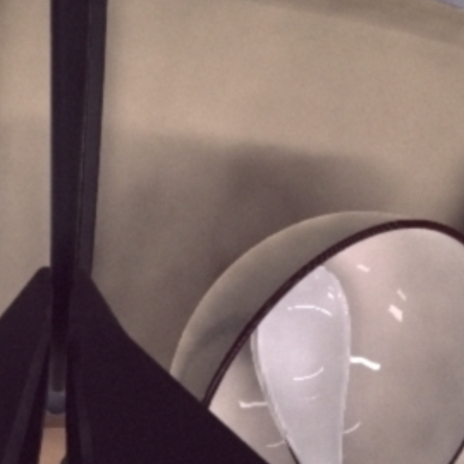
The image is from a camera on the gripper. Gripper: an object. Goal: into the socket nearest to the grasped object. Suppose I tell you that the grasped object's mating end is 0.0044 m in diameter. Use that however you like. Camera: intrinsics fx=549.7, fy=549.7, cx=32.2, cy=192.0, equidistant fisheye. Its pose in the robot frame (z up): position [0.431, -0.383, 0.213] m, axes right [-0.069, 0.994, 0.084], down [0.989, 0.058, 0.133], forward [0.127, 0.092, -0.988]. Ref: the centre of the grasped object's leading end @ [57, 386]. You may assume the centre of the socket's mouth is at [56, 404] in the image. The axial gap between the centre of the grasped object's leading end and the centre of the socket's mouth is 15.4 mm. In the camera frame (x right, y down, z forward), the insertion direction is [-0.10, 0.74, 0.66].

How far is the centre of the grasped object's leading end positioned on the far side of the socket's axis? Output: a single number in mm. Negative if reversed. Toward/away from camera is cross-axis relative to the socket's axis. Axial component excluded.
-3.2
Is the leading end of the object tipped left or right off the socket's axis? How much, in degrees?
7° right
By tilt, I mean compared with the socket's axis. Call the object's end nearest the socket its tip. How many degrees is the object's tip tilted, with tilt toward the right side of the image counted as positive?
7°
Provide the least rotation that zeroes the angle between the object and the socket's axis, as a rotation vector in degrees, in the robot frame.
[-4, 0, -6]
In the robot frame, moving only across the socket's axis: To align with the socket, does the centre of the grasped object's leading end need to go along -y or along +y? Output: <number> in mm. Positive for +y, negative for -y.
+1.9
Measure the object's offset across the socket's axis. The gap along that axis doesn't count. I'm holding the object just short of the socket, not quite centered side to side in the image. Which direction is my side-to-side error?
Leftward.
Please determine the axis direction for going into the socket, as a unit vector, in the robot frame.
[0.83, 0.00, -0.56]
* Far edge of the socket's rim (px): [59, 393]
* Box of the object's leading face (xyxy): [48, 379, 66, 394]
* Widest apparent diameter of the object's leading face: 18 px
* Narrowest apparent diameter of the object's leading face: 15 px
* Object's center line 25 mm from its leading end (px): [60, 330]
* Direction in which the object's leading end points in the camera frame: [0.02, 0.75, 0.66]
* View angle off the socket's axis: 28°
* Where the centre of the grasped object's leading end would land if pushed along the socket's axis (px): [49, 412]
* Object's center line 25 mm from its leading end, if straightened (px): [74, 331]
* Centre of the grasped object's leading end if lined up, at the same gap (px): [64, 377]
